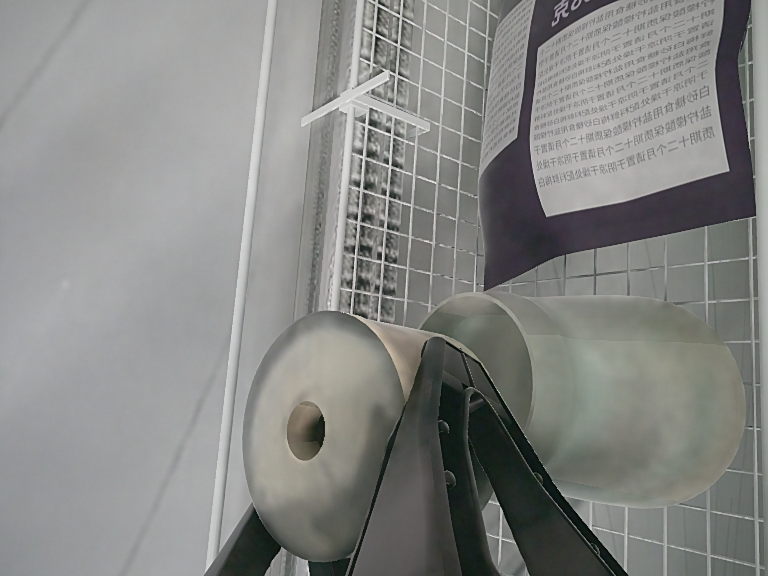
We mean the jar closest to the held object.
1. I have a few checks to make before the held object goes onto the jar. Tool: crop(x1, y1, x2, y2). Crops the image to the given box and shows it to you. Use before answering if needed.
crop(200, 136, 640, 576)
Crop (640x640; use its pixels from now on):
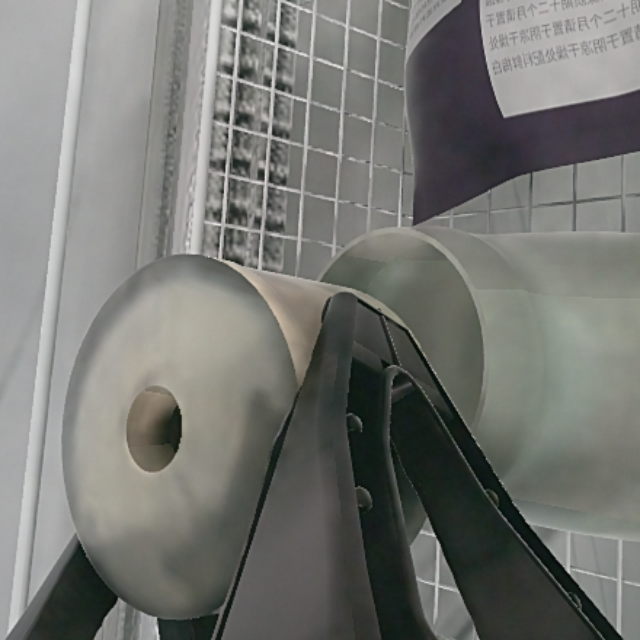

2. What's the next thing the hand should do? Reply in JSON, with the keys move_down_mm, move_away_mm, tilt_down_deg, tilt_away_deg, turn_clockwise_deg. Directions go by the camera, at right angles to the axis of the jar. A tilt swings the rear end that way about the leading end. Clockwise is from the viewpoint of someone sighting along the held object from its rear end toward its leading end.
{"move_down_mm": -12.3, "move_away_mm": -7.7, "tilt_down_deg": 0, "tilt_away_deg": 10, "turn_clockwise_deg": 0}

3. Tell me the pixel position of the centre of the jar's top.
(378, 360)

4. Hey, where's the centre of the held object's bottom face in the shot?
(316, 431)

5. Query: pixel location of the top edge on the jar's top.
(382, 225)

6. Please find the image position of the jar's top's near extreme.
(488, 361)

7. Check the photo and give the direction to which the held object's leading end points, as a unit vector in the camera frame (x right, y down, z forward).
[0.68, 0.18, 0.72]

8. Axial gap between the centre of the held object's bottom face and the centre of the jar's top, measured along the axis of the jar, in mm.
6.5 mm

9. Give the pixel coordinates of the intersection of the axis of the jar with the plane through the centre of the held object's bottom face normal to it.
(350, 358)

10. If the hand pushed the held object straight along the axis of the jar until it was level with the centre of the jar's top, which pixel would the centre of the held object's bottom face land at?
(345, 432)
